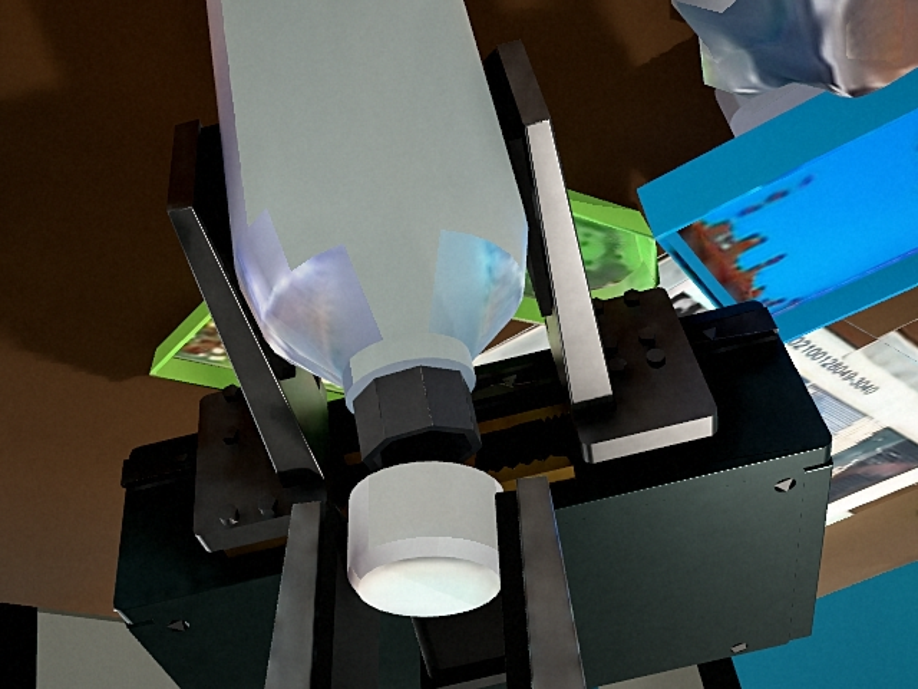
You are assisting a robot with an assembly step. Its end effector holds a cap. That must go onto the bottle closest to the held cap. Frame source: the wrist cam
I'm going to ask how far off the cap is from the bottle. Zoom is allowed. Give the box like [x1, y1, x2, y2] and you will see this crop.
[310, 400, 590, 680]
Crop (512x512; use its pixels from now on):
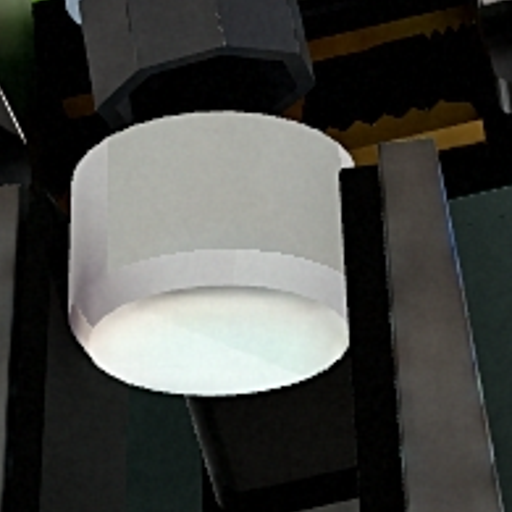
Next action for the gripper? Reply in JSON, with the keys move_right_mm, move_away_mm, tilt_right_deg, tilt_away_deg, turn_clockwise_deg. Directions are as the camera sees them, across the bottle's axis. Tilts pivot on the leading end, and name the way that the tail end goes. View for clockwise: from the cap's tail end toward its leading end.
{"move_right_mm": 0.7, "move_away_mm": -4.8, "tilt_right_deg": 8, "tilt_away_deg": 8, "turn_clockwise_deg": 0}
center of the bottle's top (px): (207, 97)
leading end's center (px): (214, 185)
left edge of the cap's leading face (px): (73, 195)
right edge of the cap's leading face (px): (357, 174)
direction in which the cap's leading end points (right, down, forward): [-0.04, -0.79, 0.61]
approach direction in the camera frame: [-0.19, -0.85, 0.50]
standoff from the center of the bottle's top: 5.2 mm
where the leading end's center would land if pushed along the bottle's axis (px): (203, 123)
